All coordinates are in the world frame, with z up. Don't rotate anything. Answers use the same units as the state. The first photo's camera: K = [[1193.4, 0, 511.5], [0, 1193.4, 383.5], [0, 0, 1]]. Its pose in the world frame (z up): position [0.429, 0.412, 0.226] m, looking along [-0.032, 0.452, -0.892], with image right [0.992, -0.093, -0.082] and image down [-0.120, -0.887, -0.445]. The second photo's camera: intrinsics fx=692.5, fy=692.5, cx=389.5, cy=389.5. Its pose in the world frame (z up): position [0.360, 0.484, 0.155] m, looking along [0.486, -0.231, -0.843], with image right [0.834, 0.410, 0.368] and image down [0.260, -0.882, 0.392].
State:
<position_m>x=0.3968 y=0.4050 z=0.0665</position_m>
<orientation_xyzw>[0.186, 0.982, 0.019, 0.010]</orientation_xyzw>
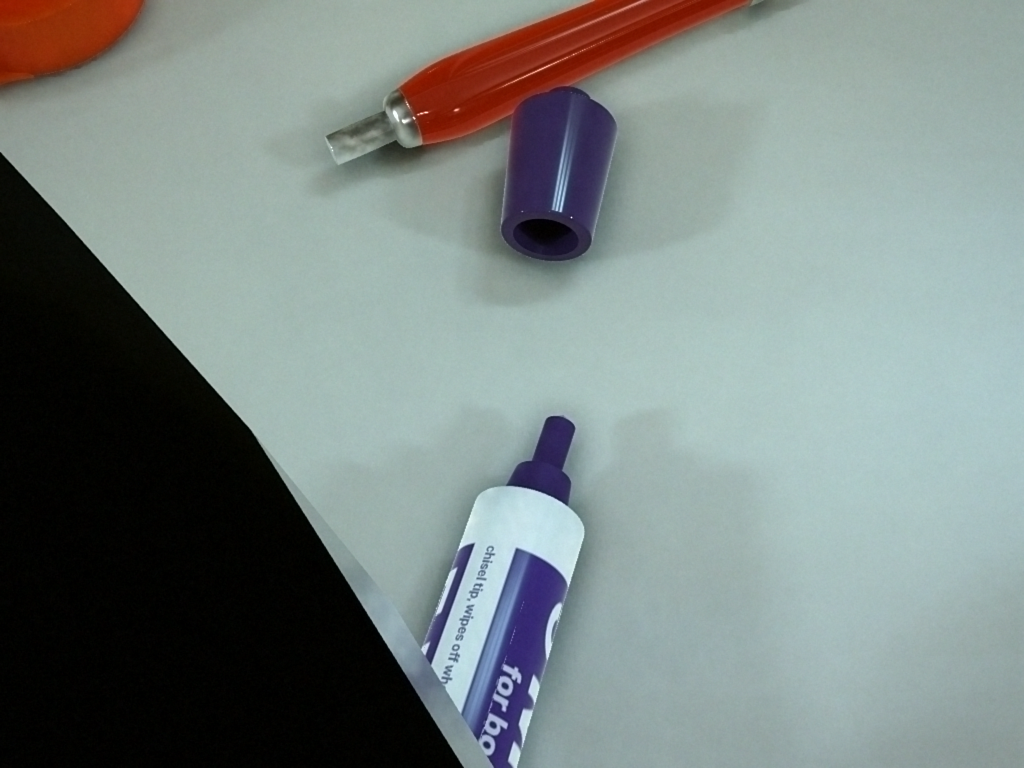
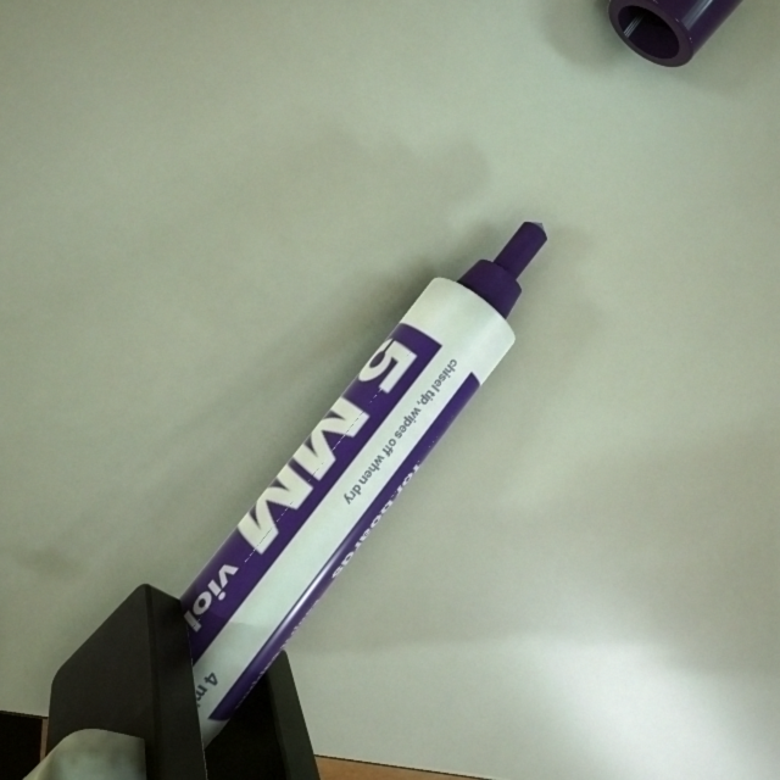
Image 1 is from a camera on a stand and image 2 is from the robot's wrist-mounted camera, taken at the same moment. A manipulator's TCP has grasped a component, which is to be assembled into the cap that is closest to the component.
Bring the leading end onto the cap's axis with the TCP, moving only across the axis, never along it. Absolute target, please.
x=0.3898 y=0.4068 z=0.0684

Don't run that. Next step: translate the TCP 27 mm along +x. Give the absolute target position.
x=0.4238 y=0.4050 z=0.0665

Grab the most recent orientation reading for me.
[0.186, 0.982, 0.019, 0.010]
